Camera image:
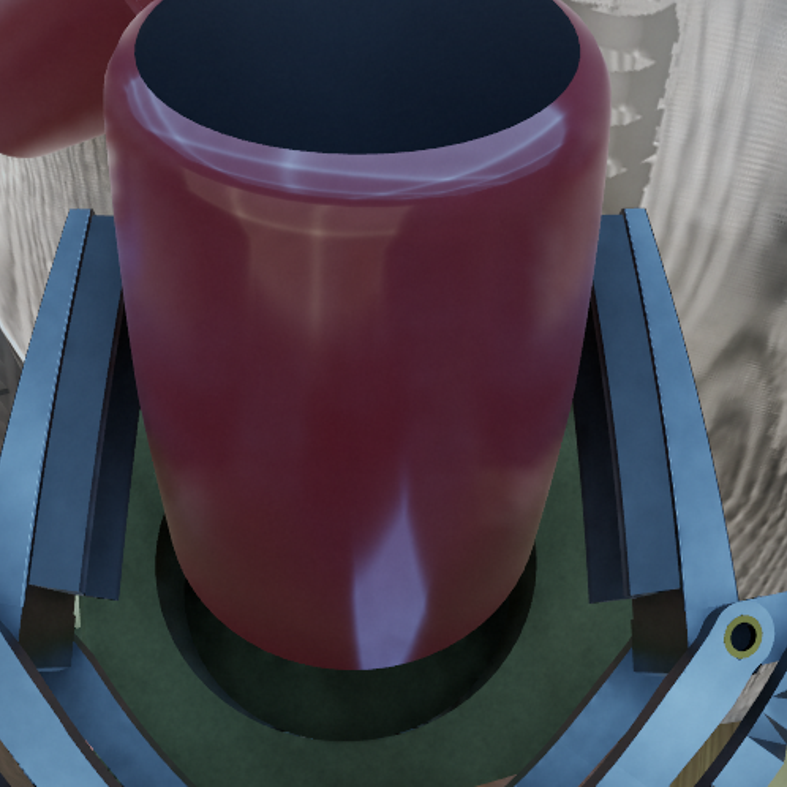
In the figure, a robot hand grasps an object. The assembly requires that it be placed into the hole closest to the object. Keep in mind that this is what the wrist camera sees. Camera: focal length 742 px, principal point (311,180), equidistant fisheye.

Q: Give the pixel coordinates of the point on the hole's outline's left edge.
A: (155,550)
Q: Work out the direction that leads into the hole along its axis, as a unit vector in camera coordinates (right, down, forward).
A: [0.05, 0.69, 0.72]
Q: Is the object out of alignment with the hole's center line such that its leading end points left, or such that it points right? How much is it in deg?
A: Left, 1°
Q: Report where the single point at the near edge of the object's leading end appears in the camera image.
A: (357,670)
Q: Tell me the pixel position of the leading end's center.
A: (353,491)
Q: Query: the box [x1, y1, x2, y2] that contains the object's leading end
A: [168, 348, 537, 669]
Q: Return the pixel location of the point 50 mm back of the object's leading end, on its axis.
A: (355,358)
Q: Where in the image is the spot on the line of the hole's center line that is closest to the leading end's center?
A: (345,543)
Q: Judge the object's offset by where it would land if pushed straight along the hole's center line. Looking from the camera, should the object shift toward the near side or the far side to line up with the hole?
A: Near side
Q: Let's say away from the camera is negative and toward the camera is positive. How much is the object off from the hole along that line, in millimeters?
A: -12.4 mm
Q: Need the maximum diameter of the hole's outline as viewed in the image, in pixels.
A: 381 px
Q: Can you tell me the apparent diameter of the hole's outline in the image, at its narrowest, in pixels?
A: 351 px
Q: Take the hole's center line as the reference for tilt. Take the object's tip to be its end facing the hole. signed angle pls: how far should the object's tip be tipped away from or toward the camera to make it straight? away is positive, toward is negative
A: +8°
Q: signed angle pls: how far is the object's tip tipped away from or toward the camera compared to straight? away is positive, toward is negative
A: -8°
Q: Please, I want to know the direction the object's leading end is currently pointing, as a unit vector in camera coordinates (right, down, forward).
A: [0.04, 0.78, 0.63]
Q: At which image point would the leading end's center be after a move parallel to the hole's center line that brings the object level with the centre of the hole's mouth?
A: (353,503)
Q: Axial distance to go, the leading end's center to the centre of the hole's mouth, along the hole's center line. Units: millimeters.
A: Hard to tell from nearly end-on: probably 0 to 14 mm. A look from the side would settle it.
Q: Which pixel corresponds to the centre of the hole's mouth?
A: (345,553)
